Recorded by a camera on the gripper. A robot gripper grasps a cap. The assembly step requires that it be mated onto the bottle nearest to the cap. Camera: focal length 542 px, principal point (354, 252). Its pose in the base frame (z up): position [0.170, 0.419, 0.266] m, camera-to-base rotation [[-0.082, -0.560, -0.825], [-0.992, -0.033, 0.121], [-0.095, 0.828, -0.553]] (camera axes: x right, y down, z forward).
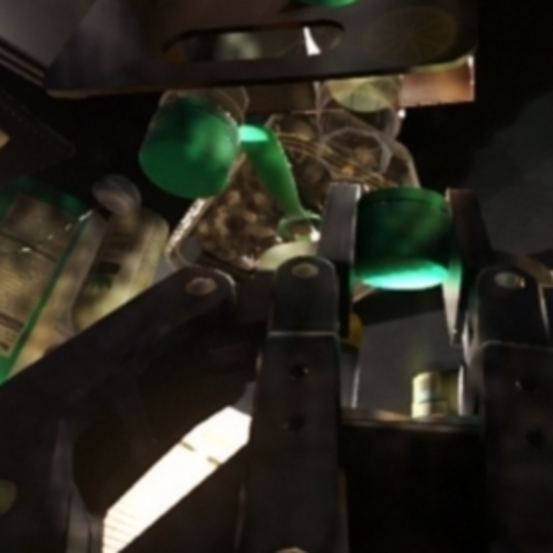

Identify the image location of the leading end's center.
(402, 209)

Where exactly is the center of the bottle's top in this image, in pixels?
(353, 155)

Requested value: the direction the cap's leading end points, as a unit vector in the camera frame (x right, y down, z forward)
[0.06, -0.92, 0.38]

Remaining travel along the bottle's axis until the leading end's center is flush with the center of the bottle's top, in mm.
15 mm

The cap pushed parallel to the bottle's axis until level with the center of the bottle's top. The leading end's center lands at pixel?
(405, 166)

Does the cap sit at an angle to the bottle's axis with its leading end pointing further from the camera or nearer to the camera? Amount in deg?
11° nearer

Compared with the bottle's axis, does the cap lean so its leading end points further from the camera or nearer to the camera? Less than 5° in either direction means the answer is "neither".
nearer

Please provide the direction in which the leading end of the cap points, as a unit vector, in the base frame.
[0.20, 0.02, -0.98]

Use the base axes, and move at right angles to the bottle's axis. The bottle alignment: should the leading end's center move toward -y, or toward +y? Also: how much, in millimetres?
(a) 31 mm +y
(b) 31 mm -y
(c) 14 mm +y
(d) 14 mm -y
c

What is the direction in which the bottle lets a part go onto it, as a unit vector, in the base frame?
[0.00, 0.00, -1.00]

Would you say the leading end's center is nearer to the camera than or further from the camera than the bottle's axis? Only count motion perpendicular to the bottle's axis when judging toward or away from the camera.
further

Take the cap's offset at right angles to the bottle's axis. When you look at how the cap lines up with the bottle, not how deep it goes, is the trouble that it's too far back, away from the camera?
Yes
